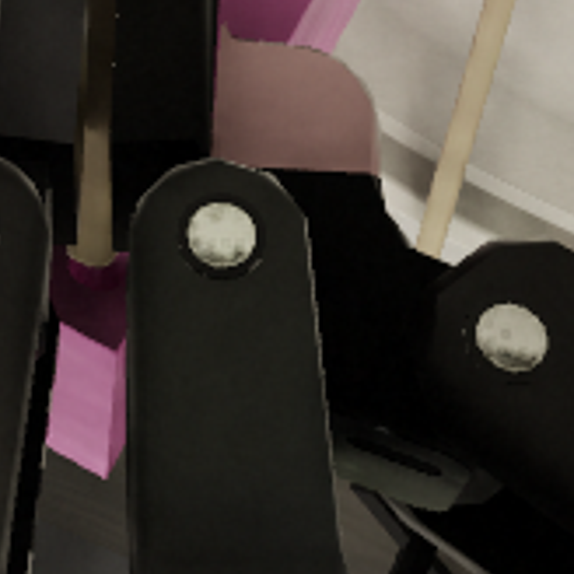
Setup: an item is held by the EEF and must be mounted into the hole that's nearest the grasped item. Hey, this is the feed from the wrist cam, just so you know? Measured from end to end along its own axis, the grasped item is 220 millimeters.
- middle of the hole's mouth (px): (100, 260)
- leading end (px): (94, 249)
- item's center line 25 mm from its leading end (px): (103, 51)
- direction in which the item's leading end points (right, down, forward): [-0.05, 0.78, 0.62]
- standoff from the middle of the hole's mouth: 1 mm
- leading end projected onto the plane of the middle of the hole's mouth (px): (93, 254)
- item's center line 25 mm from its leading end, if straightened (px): (97, 140)
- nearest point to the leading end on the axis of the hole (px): (100, 256)
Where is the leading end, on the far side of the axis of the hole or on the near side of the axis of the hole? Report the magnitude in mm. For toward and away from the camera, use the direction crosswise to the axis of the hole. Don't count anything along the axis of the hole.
far side, 1 mm
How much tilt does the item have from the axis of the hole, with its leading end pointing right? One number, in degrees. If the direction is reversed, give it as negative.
0
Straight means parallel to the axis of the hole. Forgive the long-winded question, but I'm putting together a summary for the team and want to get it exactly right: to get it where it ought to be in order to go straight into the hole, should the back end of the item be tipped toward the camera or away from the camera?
Toward
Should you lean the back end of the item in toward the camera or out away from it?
toward
